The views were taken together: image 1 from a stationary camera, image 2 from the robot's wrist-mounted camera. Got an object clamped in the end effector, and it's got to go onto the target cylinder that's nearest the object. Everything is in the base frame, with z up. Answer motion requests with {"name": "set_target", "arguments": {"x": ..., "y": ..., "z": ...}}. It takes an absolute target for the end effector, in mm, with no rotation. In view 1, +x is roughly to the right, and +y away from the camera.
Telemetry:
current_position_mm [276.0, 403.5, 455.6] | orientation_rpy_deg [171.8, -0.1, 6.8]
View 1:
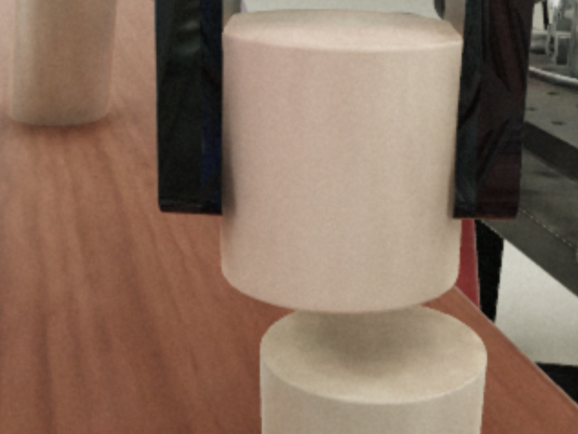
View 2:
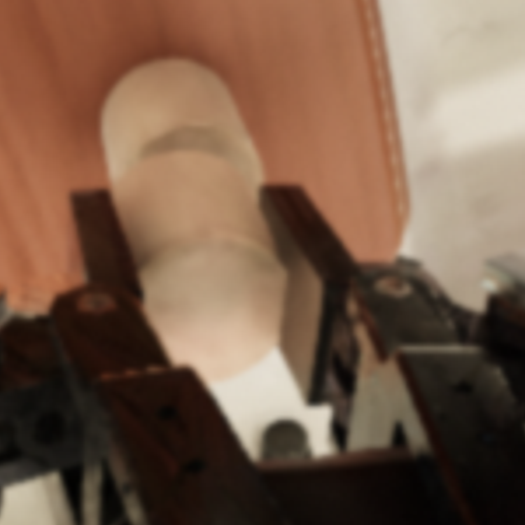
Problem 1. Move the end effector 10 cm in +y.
{"name": "set_target", "arguments": {"x": 276.0, "y": 503.5, "z": 455.6}}
